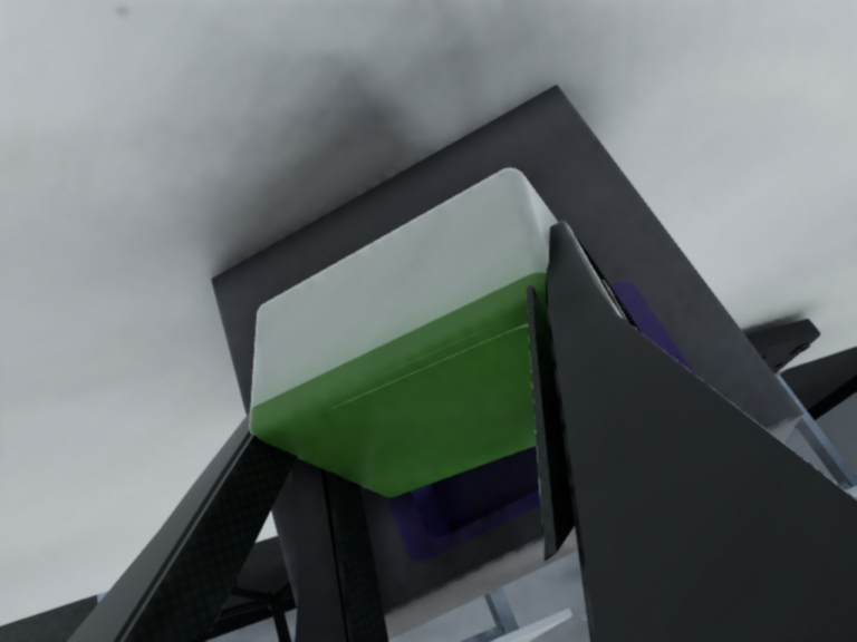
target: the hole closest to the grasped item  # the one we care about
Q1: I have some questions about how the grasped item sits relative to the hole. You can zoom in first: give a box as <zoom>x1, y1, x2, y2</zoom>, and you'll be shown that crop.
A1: <zoom>350, 120, 850, 620</zoom>
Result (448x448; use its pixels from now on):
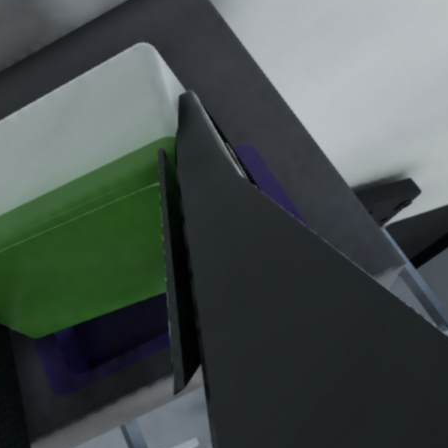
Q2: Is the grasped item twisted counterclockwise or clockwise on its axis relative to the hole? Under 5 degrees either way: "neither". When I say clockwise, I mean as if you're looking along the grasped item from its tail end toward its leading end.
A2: clockwise
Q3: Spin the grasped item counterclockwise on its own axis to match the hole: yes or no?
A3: yes
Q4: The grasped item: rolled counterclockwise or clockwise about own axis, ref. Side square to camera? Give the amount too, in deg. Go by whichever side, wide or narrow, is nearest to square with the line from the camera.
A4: clockwise, 36 degrees
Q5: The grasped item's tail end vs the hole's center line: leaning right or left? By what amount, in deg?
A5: left, 15 degrees
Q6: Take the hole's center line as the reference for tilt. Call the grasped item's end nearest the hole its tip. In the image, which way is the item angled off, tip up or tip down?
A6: Tip down
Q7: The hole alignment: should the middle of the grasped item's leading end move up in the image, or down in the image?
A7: down
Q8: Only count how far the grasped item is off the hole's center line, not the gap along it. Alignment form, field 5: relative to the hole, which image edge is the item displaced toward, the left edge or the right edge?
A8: Left edge
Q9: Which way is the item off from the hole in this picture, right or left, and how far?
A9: Left, 3.8 mm
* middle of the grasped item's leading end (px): (130, 247)
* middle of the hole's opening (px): (155, 265)
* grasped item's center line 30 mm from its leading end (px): (47, 182)
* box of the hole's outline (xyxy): [28, 159, 303, 379]
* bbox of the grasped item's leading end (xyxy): [27, 147, 267, 342]
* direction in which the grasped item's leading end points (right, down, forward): [0.55, 0.45, 0.70]
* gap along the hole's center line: 8.1 mm
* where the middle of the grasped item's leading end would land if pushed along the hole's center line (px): (138, 257)
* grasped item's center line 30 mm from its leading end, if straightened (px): (89, 194)
